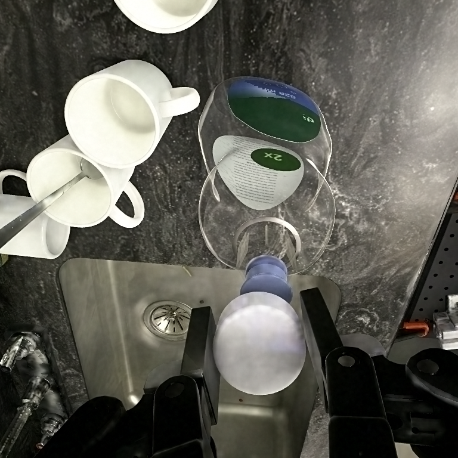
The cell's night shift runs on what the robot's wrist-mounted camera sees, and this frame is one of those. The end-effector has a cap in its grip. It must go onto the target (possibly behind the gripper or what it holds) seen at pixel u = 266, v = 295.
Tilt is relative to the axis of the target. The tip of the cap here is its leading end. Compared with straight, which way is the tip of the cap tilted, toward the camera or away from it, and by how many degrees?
Away from the camera, 27°
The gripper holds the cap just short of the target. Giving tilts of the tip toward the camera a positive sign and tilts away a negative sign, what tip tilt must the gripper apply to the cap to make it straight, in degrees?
+27°
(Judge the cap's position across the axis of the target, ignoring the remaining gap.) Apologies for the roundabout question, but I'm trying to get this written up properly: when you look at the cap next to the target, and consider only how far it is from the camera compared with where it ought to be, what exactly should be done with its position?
Move it closer to the camera
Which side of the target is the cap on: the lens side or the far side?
the far side
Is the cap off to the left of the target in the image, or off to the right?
It's off to the left.
